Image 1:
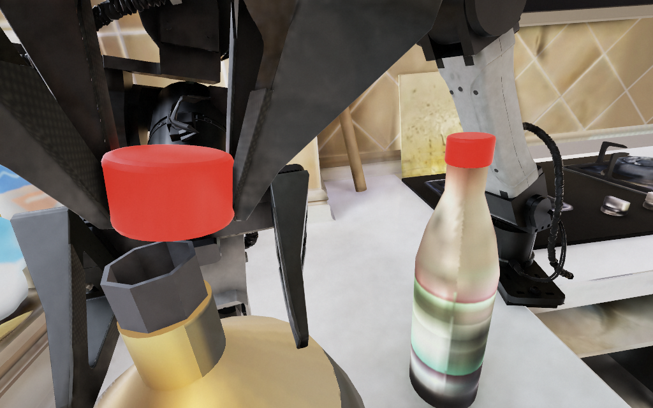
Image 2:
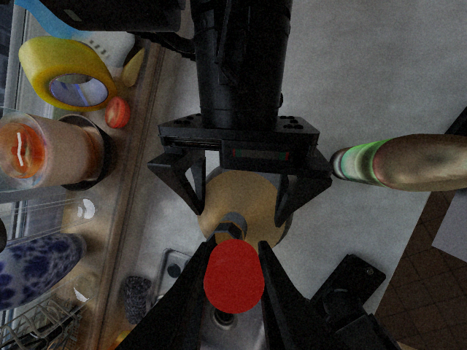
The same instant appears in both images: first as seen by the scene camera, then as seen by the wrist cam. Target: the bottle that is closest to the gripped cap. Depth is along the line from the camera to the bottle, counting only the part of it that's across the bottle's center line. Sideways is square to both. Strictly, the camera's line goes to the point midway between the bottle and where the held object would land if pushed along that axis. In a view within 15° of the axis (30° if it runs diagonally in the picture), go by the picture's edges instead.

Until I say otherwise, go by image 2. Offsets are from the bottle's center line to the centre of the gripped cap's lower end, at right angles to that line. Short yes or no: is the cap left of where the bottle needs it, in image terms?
No
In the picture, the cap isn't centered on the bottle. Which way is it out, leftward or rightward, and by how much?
Rightward, 10.7 mm
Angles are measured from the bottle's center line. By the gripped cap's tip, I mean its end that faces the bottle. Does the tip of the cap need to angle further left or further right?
Further right
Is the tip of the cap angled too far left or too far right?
Too far left
